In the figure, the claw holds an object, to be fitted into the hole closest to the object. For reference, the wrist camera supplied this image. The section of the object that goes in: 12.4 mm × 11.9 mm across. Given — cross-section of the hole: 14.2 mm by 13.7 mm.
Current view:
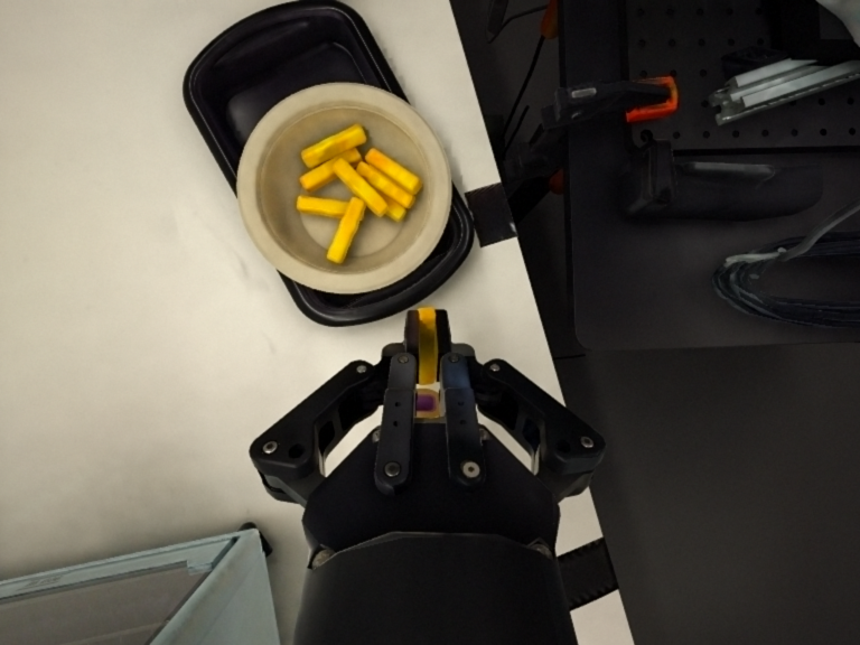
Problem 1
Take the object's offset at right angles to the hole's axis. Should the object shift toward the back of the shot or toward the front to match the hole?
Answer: Toward the back
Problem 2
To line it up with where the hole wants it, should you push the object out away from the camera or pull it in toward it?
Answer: Push out
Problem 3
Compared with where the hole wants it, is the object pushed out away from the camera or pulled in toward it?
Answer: Pulled in
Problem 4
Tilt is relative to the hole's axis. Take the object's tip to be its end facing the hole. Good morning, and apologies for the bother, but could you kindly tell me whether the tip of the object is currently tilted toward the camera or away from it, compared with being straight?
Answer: Away
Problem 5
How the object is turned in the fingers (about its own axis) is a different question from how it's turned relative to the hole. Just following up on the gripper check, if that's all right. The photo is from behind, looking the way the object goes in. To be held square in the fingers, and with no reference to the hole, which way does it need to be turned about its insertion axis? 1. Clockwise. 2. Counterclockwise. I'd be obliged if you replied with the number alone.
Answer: 1
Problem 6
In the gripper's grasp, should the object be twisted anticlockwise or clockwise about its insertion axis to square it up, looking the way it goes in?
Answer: Clockwise
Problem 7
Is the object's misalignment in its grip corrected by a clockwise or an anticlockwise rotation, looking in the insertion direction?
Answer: Clockwise
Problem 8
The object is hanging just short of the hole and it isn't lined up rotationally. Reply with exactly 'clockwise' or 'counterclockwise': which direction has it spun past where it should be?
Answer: counterclockwise
